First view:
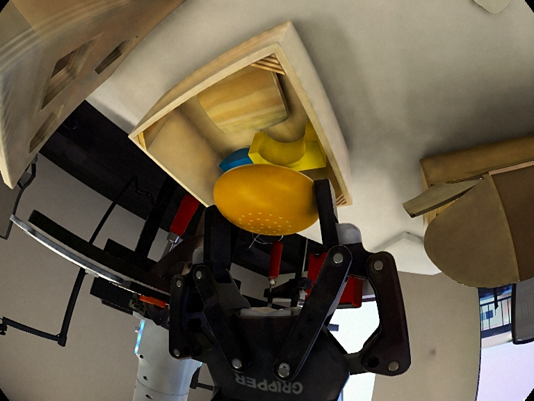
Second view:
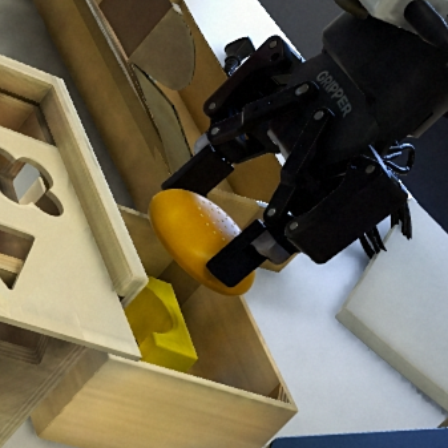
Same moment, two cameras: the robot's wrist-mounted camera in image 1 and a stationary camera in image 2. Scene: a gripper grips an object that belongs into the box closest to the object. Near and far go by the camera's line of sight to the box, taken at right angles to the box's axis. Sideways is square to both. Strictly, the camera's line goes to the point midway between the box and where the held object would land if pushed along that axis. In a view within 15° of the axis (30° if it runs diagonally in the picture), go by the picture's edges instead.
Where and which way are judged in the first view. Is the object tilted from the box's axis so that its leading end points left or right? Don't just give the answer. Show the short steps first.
Leading end at (269, 196)
20 mm back along its center line: (265, 224)
If it were straight, that would be at (263, 222)
The difference has a component of 1.8 px right
At about 1.63 px/mm, that's 1.8 / 1.63 = 1.1 mm
Its tail end leans asin(1.1 / 20) = 3° that way, so its leading end points left
So: left
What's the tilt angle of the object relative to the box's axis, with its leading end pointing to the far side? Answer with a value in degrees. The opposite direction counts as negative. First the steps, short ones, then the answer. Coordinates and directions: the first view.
Leading end at (269, 196)
20 mm back along its center line: (265, 224)
If it were straight, that would be at (263, 222)
The difference has a component of 1.0 px to the far side
At about 0.77 px/mm, that's 1.0 / 0.77 = 1.3 mm
Its tail end leans asin(1.3 / 20) = 4° that way, so its leading end points to the near side
So: -4
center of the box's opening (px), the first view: (239, 168)
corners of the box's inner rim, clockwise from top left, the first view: (132, 138), (274, 52), (347, 203), (225, 220)
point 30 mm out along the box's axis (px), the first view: (227, 203)
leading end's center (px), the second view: (195, 248)
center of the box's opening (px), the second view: (167, 292)
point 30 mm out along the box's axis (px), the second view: (201, 254)
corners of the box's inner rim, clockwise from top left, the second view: (46, 183), (213, 241), (291, 403), (113, 353)
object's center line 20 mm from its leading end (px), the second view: (220, 224)
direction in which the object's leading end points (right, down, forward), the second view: [-0.62, 0.67, 0.41]
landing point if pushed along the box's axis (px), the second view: (174, 271)
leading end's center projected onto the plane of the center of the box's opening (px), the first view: (273, 174)
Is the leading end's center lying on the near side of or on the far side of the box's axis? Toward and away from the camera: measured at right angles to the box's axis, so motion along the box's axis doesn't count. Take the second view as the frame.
far side
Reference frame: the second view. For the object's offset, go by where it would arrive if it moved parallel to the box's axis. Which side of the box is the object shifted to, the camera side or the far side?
The far side, 24.4 mm.
